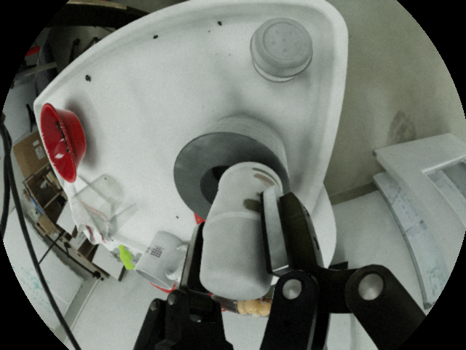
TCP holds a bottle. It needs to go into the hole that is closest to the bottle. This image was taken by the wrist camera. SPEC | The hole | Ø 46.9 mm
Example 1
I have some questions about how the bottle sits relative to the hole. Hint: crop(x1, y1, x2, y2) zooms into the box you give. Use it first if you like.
crop(100, 80, 360, 340)
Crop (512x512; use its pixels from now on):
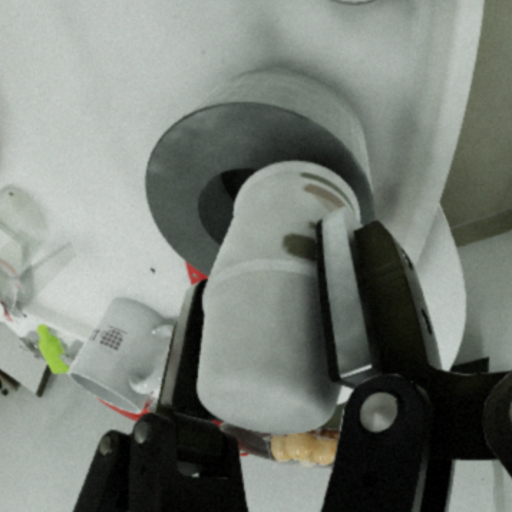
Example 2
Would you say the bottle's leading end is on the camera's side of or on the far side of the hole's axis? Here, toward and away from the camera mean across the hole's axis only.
Camera's side
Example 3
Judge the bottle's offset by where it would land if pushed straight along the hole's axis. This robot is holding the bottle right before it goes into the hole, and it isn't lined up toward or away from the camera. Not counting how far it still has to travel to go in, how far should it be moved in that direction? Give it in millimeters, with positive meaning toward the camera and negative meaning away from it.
-16.9 mm
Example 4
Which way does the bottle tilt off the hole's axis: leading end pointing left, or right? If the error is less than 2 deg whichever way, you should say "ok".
ok
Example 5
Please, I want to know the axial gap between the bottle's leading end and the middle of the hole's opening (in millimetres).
12.2 mm
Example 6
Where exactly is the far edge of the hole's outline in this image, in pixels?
(242, 257)
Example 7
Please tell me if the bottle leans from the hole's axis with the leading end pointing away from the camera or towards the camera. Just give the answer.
Away
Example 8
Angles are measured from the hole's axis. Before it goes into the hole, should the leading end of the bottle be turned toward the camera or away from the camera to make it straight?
toward
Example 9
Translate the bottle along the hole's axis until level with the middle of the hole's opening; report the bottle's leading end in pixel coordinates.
(300, 197)
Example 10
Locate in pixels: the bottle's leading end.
(296, 217)
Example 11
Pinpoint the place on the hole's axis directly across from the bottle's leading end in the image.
(244, 238)
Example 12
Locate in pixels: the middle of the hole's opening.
(252, 219)
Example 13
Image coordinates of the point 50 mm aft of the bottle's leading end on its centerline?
(276, 339)
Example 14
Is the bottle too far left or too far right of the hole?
right
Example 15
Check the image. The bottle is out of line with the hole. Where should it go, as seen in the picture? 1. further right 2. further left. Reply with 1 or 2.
2
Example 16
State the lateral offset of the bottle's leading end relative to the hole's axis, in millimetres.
23.1 mm
